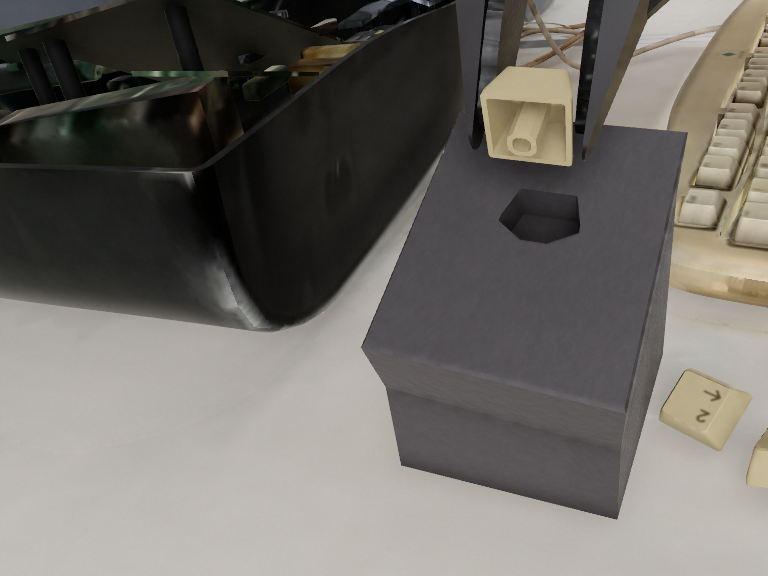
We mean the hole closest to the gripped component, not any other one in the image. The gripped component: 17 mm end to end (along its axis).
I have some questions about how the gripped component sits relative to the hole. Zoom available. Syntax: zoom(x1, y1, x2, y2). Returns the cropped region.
zoom(380, 50, 650, 320)
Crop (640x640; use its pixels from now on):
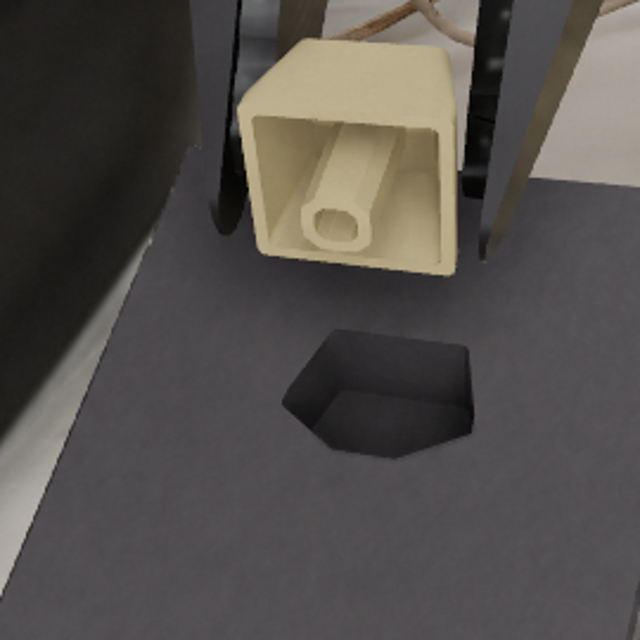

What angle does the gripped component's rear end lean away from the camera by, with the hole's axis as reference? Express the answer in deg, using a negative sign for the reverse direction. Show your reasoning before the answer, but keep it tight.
If it were straight, the gripped component would be seen about 42° from end-on
It's seen about 45° from end-on
Its rear end leans 45 - 42 = 3° further from the camera, so its leading end points nearer to the camera
=> +3

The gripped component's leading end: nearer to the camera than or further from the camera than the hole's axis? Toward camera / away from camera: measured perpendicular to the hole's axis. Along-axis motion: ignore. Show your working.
Leading end at (361, 245), hole at (381, 394)
Gap along the axis ≈ 20.5 mm
Pushed straight in, it lands at (374, 388)
Its miss has a component of 6.8 px further from the camera
Scale that way ≈ 8.28 px/mm
Offset = 6.8 / 8.28 = 0.8 mm
=> further

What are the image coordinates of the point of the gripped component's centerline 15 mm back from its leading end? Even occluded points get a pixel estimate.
(352, 107)

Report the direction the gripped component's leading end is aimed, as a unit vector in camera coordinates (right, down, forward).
[0.23, 0.56, 0.80]
